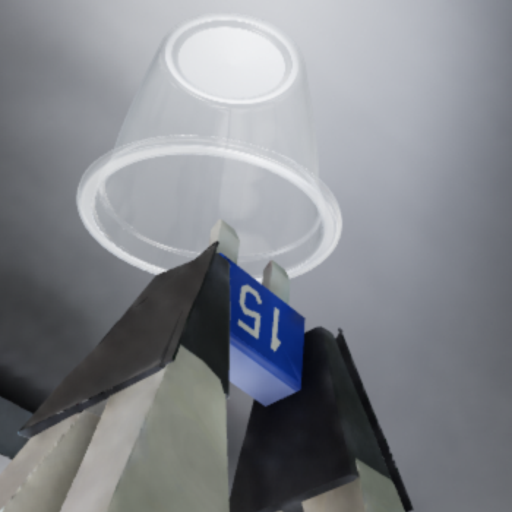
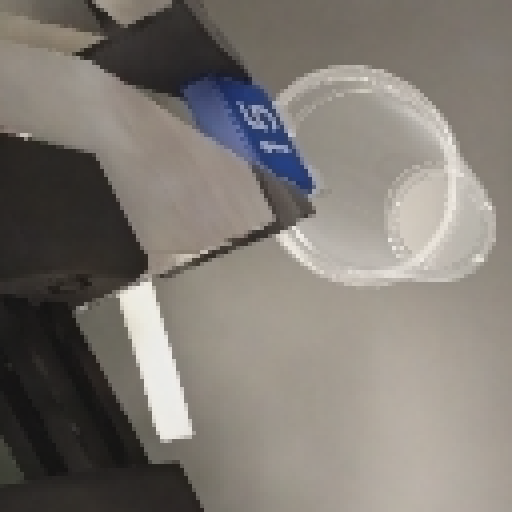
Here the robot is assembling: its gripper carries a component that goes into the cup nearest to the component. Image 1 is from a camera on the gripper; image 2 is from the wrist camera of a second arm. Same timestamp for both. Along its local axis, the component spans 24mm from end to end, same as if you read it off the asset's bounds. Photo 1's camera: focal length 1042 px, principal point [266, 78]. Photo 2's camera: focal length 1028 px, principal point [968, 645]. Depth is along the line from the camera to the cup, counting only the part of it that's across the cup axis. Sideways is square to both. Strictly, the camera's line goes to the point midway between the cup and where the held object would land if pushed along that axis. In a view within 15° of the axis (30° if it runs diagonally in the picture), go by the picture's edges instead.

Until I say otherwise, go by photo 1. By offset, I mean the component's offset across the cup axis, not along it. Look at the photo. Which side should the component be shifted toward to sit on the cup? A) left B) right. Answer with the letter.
A

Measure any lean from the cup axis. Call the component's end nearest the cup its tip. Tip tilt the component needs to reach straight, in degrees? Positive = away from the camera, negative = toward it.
-12°

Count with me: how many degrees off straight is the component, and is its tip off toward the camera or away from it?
12 degrees, away from the camera.

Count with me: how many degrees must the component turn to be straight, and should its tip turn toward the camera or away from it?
12 degrees, toward the camera.
